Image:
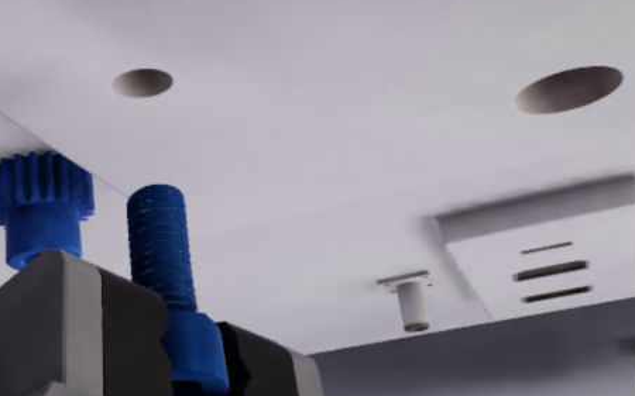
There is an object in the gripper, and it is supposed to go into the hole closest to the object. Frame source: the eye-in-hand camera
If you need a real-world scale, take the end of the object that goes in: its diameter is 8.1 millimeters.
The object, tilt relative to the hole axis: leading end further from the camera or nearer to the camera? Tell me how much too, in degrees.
16° further
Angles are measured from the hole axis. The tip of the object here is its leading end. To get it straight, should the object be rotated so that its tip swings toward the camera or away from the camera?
Toward the camera
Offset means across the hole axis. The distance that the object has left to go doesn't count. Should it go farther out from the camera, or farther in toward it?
Farther out from the camera, 6.7 mm.
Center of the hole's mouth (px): [141, 84]
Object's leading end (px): [155, 201]
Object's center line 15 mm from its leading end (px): [164, 298]
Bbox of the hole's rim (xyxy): [111, 69, 172, 98]
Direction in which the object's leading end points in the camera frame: [-0.08, -0.77, 0.63]
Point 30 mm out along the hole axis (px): [161, 278]
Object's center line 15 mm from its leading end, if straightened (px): [166, 311]
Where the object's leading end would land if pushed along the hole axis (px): [141, 62]
